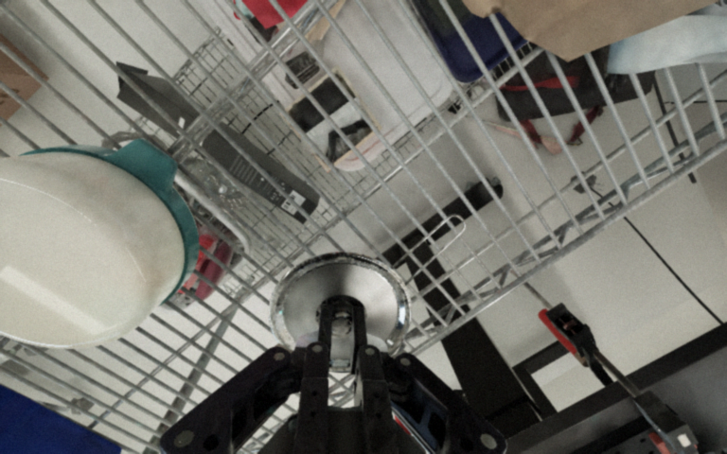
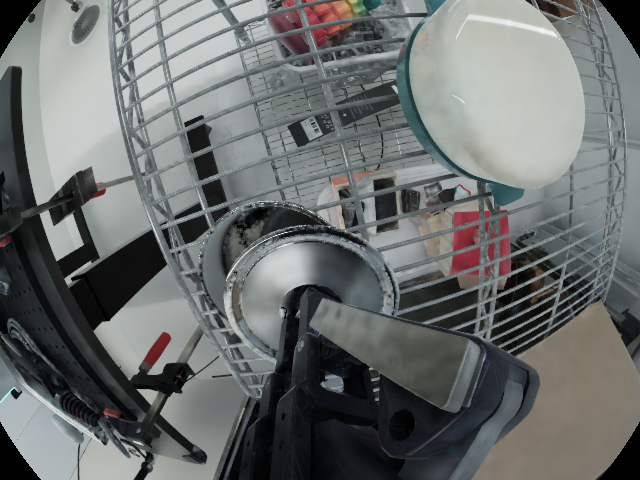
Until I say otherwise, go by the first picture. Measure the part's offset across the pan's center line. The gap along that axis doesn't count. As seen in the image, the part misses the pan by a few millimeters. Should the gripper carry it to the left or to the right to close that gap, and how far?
To the right, 3.6 mm
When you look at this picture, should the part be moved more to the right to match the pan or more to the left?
right
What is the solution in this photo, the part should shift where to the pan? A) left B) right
B
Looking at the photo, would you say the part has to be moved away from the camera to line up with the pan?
Yes
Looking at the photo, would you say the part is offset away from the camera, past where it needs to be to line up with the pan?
No
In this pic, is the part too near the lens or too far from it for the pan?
Too near
